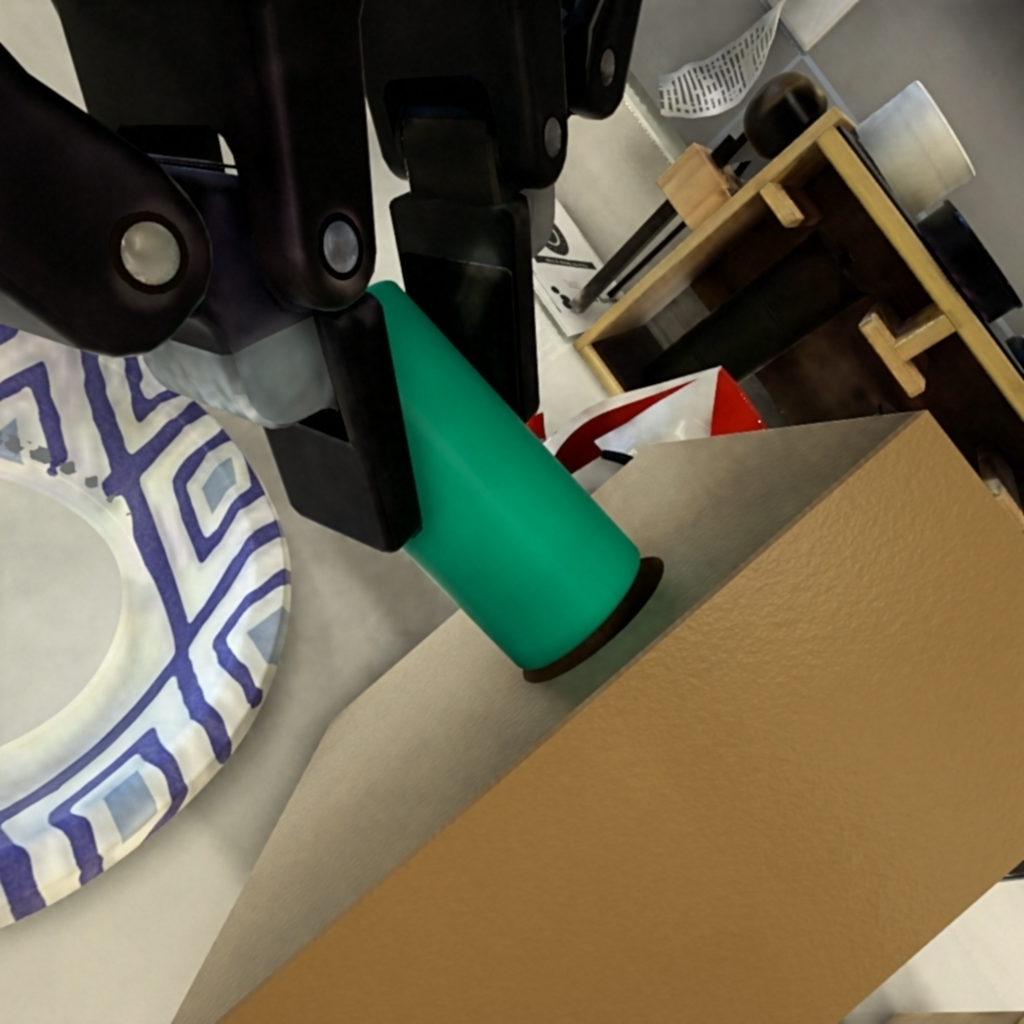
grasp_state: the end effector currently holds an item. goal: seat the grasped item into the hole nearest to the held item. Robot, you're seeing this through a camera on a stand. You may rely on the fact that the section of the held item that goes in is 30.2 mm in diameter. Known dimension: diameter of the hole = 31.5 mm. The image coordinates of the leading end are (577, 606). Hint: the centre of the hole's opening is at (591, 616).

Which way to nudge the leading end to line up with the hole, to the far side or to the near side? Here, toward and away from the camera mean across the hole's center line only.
near side
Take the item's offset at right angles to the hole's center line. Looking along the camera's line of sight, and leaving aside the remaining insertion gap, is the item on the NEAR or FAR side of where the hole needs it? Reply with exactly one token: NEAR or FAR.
FAR
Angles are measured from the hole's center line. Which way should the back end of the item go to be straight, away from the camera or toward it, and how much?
Away from the camera, 2.9 degrees.
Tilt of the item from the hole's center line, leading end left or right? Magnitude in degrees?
right, 3.2 degrees
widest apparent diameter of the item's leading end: 169 px
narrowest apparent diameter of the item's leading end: 55 px
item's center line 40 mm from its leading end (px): (417, 442)
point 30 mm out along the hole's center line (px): (478, 486)
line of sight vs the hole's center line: 73.2 degrees
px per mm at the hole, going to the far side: 1.7
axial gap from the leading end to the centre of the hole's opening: 2 mm
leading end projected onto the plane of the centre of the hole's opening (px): (586, 616)
